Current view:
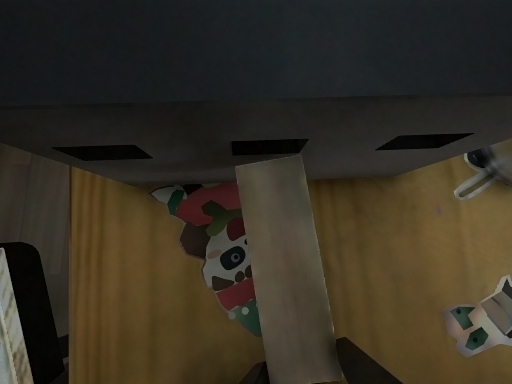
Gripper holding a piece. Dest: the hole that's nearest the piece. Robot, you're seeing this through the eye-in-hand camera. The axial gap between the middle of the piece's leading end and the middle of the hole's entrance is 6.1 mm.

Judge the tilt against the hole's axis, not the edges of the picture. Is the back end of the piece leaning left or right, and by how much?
Right, 7°
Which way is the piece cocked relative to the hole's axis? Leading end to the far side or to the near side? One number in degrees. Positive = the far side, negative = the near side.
-3
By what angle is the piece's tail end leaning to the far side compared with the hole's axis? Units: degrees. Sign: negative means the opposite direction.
3
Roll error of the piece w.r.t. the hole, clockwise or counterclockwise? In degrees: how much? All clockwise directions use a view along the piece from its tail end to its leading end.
Counterclockwise, 7°
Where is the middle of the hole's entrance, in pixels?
[267, 147]
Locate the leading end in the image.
[268, 163]
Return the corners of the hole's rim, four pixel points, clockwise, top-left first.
[228, 141], [309, 138], [298, 153], [232, 155]
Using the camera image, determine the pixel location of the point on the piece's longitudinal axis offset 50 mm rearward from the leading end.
[292, 299]
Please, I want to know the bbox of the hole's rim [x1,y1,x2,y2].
[228, 138, 309, 155]
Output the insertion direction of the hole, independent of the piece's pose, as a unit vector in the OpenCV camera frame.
[-0.05, -0.99, 0.12]
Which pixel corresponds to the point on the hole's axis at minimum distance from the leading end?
[268, 163]
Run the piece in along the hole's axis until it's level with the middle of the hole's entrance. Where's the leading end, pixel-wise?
[267, 147]
